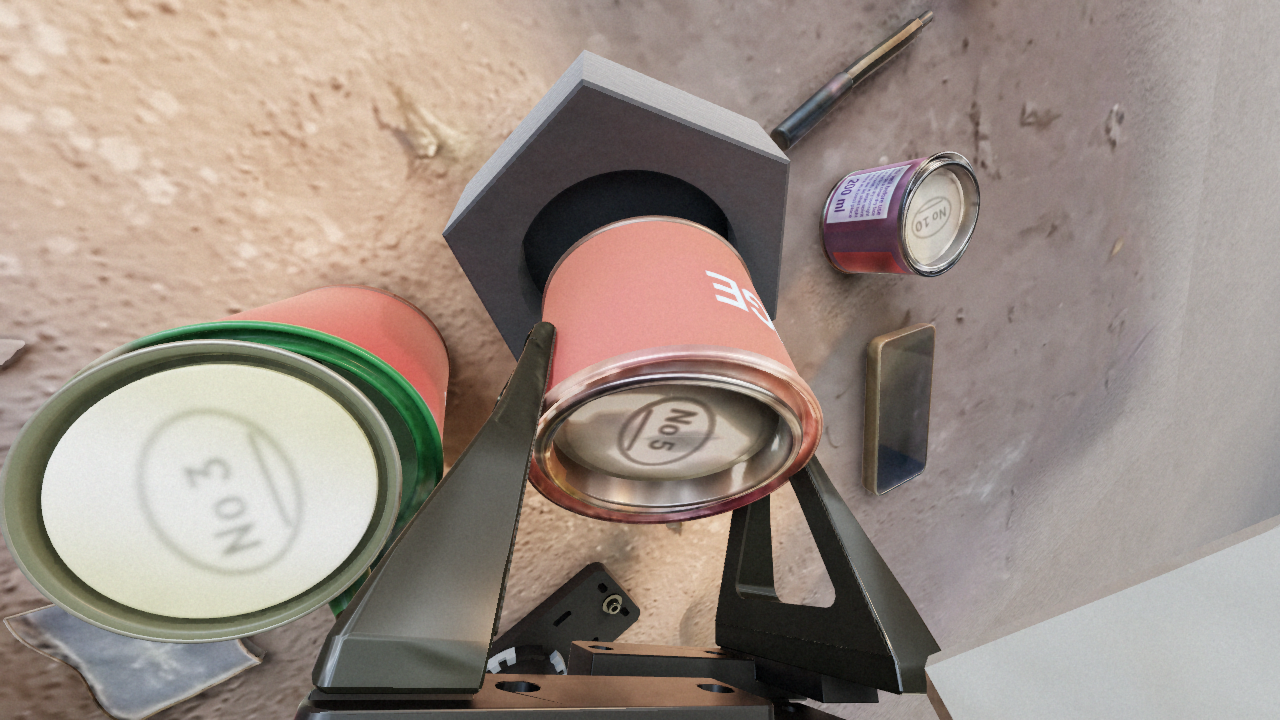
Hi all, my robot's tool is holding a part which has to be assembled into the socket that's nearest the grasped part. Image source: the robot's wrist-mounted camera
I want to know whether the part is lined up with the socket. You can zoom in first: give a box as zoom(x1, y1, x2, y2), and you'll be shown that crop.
zoom(350, 70, 850, 570)
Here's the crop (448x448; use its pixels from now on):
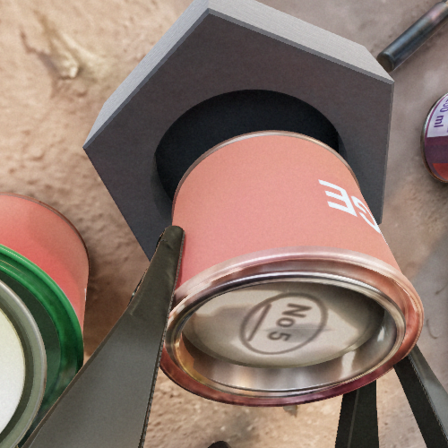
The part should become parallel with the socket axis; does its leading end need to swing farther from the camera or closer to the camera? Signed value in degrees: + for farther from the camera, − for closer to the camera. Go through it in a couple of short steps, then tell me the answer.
Leading end at [267, 220]
50 mm back along its center line: [278, 314]
If it were straight, that would be at [281, 317]
The difference has a component of 3.8 px closer to the camera
At about 1.73 px/mm, that's 3.8 / 1.73 = 2.2 mm
Its tail end leans asin(2.2 / 50) = 3° that way, so its leading end points farther from the camera
Final answer: -3
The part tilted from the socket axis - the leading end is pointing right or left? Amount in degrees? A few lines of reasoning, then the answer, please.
Leading end at [267, 220]
50 mm back along its center line: [278, 314]
If it were straight, that would be at [281, 317]
The difference has a component of 1.9 px left
At about 3.02 px/mm, that's 1.9 / 3.02 = 0.6 mm
Its tail end leans asin(0.6 / 50) = 1° that way, so its leading end points right
Final answer: 1° right
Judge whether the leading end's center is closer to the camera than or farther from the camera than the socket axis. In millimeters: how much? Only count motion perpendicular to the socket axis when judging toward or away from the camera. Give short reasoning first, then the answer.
Leading end at [267, 220], socket at [251, 190]
Gap along the axis ≈ 12.1 mm
Pushed straight in, it lands at [264, 203]
Its miss has a component of 14.1 px farther from the camera
Scale that way ≈ 1.83 px/mm
Offset = 14.1 / 1.83 = 7.7 mm
Final answer: 7.7 mm farther
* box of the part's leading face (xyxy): [172, 129, 360, 283]
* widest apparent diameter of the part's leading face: 189 px
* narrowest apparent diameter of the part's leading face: 153 px
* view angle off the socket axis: 36°
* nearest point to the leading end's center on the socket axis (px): [253, 208]
